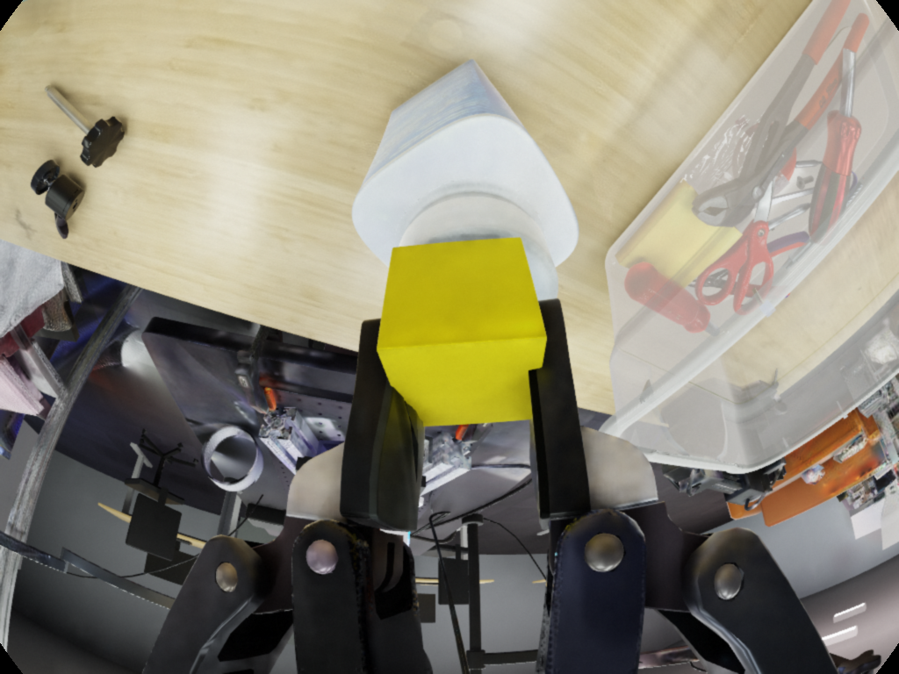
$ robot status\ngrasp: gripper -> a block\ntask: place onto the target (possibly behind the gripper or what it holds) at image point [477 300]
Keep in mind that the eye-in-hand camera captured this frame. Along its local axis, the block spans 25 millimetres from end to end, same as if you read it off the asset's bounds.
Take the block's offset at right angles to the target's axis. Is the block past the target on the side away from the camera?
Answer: No

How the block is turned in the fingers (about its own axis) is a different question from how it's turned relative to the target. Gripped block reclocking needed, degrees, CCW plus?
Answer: +5.6°

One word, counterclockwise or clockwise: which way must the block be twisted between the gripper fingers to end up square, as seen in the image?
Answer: counterclockwise

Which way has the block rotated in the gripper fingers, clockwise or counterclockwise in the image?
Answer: Clockwise

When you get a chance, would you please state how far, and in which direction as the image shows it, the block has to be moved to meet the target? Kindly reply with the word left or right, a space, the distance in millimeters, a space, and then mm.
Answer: right 3 mm
